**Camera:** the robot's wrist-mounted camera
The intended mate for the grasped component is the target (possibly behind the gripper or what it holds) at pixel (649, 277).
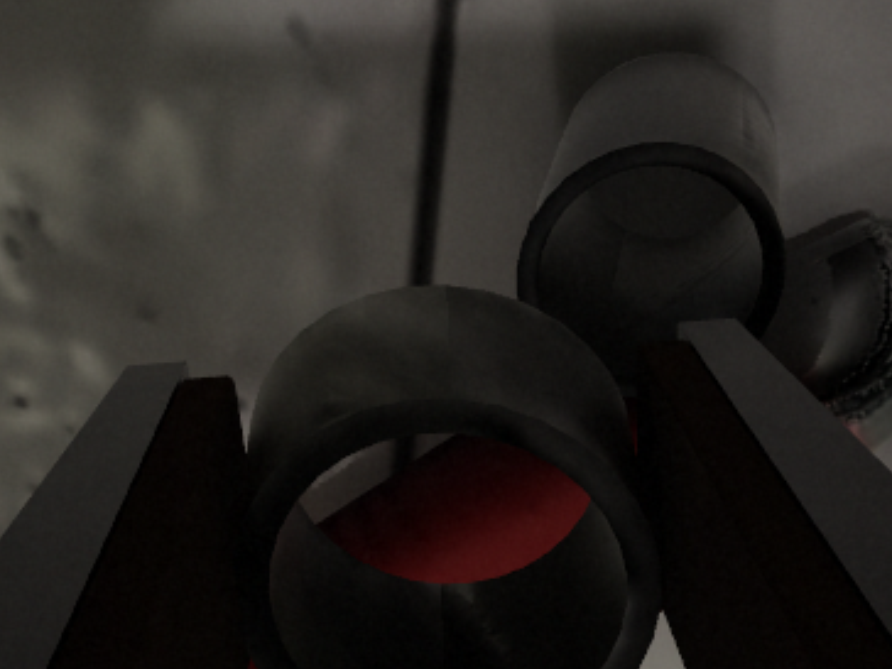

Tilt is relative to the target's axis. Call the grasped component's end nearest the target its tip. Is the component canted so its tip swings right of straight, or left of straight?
Left
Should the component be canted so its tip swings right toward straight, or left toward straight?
Right
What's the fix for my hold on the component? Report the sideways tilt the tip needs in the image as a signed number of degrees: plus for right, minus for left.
10°
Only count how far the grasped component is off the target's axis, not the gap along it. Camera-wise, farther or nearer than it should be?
Farther
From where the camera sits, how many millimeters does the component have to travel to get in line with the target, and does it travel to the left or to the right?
13.9 mm, to the right
